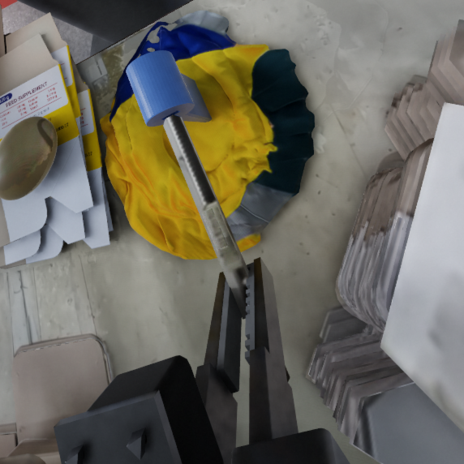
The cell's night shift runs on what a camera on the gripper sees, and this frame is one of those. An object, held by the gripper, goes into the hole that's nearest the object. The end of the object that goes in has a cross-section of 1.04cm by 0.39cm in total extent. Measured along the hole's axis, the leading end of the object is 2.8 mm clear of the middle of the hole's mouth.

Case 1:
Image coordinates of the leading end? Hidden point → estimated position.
[170, 117]
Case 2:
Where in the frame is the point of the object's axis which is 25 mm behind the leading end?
[188, 160]
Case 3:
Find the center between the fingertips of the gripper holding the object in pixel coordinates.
[245, 276]
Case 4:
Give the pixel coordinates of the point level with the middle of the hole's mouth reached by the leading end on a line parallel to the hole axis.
[168, 112]
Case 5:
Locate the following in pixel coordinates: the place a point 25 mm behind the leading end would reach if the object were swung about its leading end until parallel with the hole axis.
[188, 160]
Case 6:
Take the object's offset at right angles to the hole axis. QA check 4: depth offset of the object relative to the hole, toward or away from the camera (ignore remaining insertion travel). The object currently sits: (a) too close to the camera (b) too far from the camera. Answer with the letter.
a
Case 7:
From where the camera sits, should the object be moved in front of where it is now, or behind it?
behind
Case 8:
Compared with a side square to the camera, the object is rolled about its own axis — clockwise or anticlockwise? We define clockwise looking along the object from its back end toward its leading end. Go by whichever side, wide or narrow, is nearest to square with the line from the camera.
Anticlockwise
